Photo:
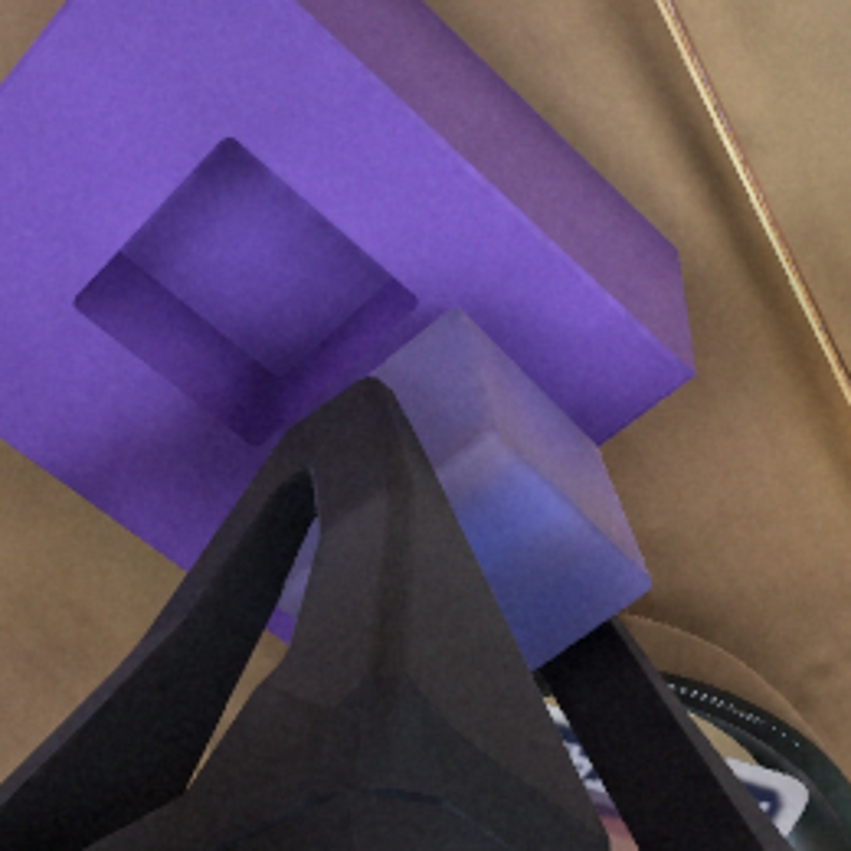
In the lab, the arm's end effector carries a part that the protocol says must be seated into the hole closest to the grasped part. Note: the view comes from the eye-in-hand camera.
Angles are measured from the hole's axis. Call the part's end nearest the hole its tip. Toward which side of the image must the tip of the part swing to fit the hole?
Right
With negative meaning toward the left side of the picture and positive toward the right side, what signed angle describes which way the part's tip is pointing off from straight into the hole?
-11°
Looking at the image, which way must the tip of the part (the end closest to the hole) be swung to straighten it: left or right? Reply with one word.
right
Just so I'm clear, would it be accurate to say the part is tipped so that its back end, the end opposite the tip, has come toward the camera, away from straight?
Yes
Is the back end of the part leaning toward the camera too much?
Yes
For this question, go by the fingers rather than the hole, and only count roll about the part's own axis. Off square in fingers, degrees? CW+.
+2°
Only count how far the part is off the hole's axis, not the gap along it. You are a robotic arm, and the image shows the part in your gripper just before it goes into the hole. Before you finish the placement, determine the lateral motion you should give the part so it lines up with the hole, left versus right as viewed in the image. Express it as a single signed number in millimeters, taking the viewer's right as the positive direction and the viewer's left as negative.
-26.8 mm
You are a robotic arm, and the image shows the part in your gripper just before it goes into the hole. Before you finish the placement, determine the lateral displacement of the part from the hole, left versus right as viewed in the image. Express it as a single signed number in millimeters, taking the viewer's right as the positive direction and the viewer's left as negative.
+26.8 mm
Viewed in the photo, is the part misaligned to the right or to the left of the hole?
Right
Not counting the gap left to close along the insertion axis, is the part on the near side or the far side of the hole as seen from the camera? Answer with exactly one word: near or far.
far
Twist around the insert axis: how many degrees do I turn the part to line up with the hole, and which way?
6°, counterclockwise
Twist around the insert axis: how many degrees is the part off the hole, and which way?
6°, clockwise
